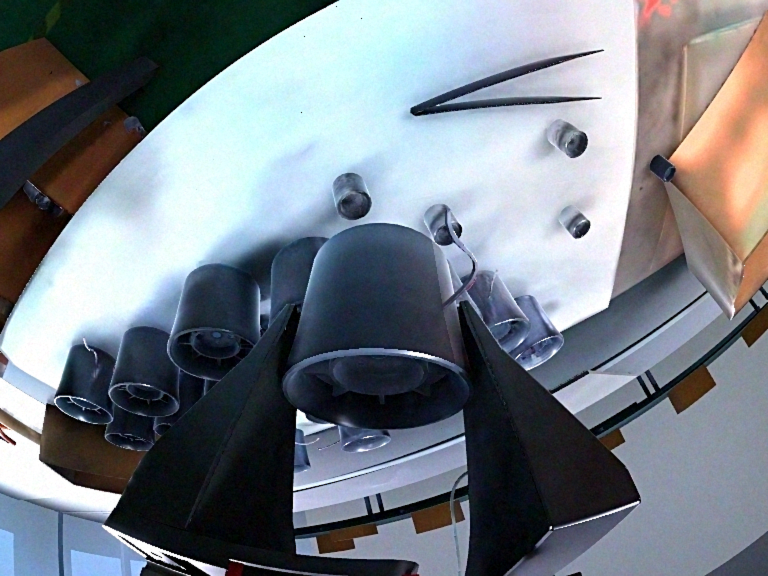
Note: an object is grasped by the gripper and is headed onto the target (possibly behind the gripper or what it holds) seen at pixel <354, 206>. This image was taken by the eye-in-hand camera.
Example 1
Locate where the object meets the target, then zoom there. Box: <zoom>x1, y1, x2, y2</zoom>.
<zoom>200, 120, 540, 460</zoom>
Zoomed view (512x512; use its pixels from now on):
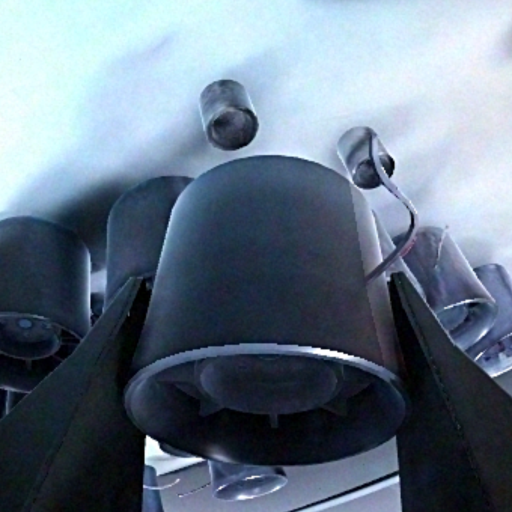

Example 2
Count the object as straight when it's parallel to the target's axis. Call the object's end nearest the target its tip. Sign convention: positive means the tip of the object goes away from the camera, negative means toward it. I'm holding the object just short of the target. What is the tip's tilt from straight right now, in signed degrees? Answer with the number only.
3.0

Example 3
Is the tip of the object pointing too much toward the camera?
No

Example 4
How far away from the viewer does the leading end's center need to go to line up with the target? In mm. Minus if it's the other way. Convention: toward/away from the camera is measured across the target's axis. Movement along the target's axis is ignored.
-0.6

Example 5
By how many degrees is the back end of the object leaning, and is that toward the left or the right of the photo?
13.6°, toward the left.

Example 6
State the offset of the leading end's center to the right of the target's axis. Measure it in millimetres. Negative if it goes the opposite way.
+1.7

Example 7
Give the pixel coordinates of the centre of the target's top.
(232, 129)

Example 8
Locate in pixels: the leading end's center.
(272, 237)

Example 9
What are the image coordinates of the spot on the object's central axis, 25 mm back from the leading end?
(270, 318)

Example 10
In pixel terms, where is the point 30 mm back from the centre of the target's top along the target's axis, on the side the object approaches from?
(250, 187)

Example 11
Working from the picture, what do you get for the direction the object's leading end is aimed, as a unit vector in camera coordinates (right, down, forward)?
[0.01, -0.74, 0.67]

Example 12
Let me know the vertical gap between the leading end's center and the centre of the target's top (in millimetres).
49.9 mm

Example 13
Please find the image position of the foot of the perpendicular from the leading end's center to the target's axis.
(265, 237)

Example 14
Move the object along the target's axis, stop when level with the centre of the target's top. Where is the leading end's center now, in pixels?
(238, 129)

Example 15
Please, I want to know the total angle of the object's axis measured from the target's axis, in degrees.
13.9 deg
